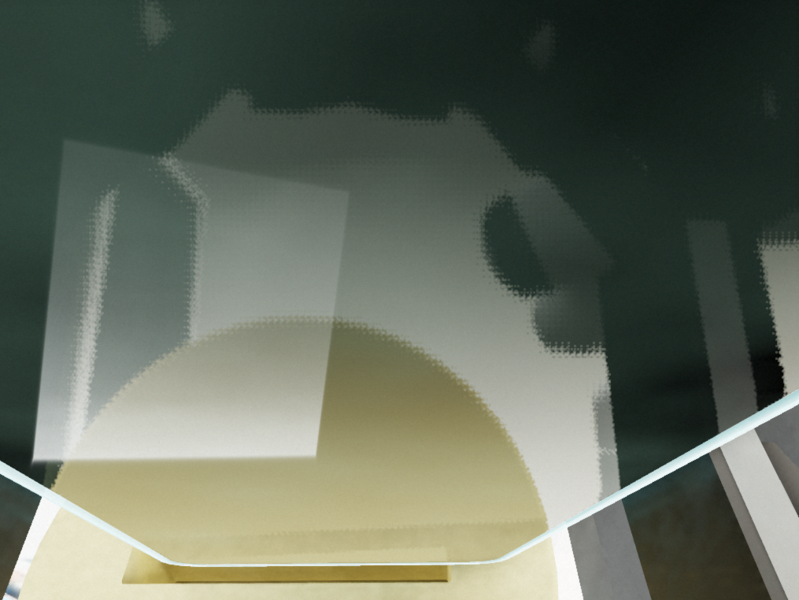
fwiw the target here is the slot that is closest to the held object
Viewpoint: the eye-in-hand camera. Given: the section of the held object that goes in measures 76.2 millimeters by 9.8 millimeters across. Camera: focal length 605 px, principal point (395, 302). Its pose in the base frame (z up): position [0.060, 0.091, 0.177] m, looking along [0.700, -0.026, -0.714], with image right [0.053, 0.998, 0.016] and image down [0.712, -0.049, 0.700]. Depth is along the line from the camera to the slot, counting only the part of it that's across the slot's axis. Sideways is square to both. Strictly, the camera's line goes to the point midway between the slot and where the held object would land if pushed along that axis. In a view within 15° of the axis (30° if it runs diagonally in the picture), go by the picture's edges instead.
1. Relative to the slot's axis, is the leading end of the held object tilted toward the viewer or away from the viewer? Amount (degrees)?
17° away
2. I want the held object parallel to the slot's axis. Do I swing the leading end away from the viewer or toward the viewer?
toward
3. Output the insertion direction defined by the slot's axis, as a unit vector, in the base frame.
[1.00, 0.00, 0.00]
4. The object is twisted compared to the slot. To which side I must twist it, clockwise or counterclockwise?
Clockwise
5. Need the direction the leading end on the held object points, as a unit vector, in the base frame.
[0.95, -0.14, -0.27]
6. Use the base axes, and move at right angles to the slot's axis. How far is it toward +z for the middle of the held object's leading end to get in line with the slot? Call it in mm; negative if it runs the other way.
0.1
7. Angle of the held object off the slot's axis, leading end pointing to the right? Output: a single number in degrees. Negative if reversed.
-1
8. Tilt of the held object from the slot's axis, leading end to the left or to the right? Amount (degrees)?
1° left
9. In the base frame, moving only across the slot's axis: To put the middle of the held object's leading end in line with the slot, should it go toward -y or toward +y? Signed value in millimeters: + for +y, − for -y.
-13.3
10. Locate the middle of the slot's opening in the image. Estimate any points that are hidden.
(287, 556)
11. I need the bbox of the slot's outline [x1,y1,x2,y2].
[120, 530, 451, 584]
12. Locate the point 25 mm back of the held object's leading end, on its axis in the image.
(341, 523)
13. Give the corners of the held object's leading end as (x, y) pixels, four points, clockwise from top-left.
(195, 521), (478, 521), (482, 564), (189, 567)
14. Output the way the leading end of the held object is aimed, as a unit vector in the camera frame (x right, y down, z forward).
[-0.09, 0.50, 0.86]
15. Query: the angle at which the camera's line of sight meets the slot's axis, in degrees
26
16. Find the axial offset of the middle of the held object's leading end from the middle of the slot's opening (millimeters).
6.1
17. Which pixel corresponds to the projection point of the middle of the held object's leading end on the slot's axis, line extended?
(283, 546)
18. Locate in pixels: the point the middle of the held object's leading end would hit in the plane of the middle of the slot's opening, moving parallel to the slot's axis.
(342, 554)
